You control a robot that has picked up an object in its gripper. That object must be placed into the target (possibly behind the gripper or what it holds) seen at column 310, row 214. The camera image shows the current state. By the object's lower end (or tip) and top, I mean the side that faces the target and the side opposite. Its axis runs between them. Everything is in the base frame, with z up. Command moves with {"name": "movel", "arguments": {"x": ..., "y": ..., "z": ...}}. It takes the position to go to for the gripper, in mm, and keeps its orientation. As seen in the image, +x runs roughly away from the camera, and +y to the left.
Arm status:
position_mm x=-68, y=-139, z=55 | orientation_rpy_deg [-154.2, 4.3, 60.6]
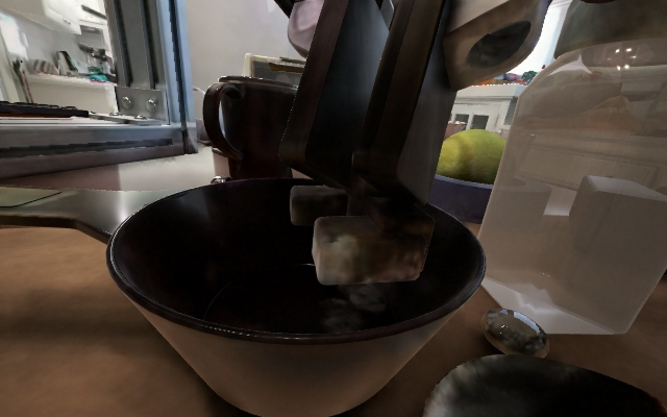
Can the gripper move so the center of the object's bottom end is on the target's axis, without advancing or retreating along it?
{"name": "movel", "arguments": {"x": -55, "y": -129, "z": 55}}
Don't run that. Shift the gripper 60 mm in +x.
{"name": "movel", "arguments": {"x": -8, "y": -139, "z": 55}}
